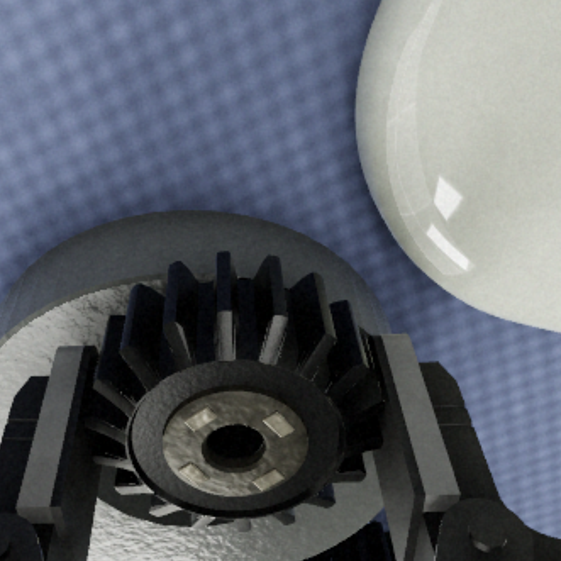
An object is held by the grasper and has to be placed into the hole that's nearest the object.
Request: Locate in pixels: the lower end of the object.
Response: [233, 363]
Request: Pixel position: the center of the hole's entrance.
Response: [190, 454]
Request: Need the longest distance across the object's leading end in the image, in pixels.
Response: 264 px
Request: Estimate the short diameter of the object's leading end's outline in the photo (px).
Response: 208 px
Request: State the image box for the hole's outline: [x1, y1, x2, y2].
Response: [70, 366, 309, 527]
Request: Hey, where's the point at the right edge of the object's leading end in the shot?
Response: [366, 363]
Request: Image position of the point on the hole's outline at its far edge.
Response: [191, 527]
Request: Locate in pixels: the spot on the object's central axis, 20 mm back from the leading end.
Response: [235, 438]
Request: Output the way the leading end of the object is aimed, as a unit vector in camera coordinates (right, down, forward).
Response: [0.01, -0.51, 0.86]
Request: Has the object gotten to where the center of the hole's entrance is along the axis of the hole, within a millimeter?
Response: no
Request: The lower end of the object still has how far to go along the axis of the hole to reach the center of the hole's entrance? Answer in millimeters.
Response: 5.0 mm
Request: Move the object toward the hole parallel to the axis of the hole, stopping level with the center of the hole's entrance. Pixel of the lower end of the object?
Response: [232, 345]
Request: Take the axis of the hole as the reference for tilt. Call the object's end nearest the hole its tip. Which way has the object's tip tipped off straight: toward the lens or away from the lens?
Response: Away from the lens, by 4°.
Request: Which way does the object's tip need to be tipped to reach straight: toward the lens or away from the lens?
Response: Toward the lens, by 4°.
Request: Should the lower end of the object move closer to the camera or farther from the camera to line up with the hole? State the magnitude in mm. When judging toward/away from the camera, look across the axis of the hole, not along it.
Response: farther, 32.9 mm
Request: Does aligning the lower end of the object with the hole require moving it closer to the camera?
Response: no
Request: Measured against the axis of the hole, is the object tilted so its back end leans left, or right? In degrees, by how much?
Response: left, 1°
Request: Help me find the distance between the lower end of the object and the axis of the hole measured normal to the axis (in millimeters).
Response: 34.1 mm
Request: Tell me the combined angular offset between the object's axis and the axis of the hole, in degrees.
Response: 4°
